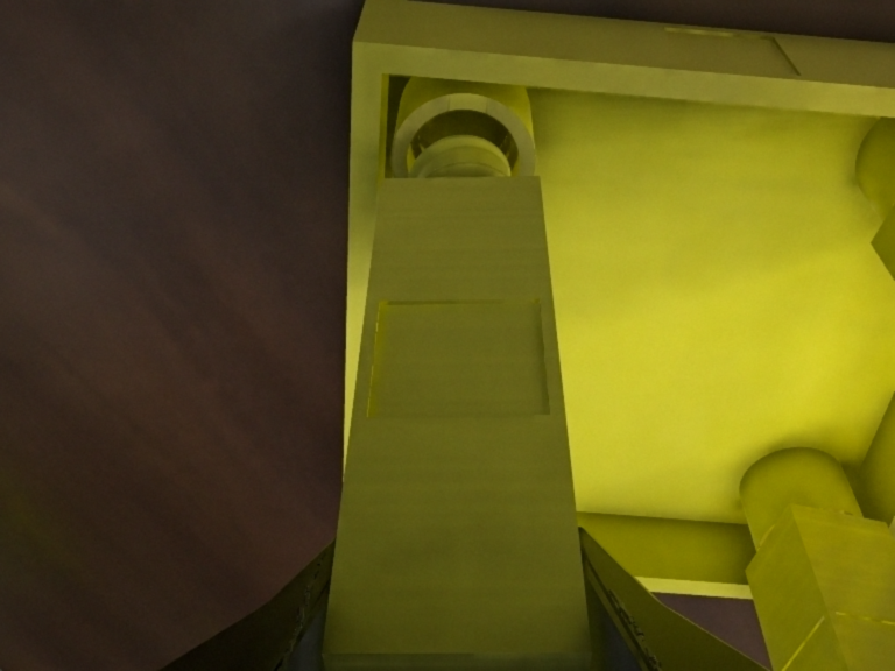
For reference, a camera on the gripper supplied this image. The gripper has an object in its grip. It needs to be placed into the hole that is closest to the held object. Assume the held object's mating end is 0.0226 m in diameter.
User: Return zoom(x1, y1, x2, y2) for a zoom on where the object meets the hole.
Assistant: zoom(200, 20, 660, 480)
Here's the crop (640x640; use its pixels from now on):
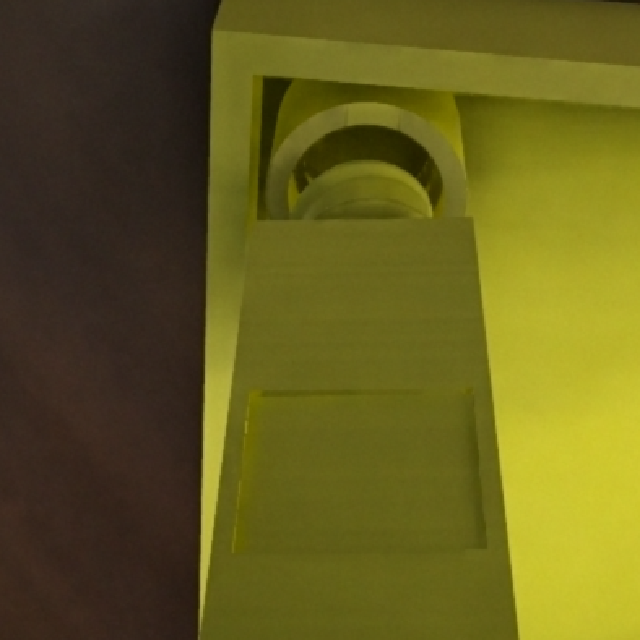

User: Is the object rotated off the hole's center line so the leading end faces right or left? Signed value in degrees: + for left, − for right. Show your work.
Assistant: Leading end at (366, 214)
50 mm back along its center line: (365, 420)
If it were straight, that would be at (360, 393)
The difference has a component of 6.0 px right
At about 7.9 px/mm, that's 6.0 / 7.9 = 0.8 mm
Its rear end leans asin(0.8 / 50) = 1° that way, so its leading end points left
=> +1

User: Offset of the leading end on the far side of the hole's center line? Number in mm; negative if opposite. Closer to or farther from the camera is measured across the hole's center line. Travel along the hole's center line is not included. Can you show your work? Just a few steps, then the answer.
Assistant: Leading end at (366, 214), hole at (366, 198)
Gap along the axis ≈ 4.7 mm
Pushed straight in, it lands at (366, 201)
Its miss has a component of 2.6 px away from the camera
Scale that way ≈ 5.76 px/mm
Offset = 2.6 / 5.76 = 0.5 mm
=> +0.5

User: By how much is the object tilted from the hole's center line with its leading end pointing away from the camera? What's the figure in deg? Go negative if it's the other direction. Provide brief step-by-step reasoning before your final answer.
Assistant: Leading end at (366, 214)
50 mm back along its center line: (365, 420)
If it were straight, that would be at (360, 393)
The difference has a component of 28.1 px away from the camera
At about 6.49 px/mm, that's 28.1 / 6.49 = 4.3 mm
Its rear end leans asin(4.3 / 50) = 5° that way, so its leading end points towards the camera
=> -5

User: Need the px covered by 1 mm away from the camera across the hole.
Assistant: 5.8

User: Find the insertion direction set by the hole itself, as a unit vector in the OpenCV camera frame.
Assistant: [0.03, -0.59, 0.81]

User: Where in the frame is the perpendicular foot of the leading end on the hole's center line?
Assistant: (365, 211)
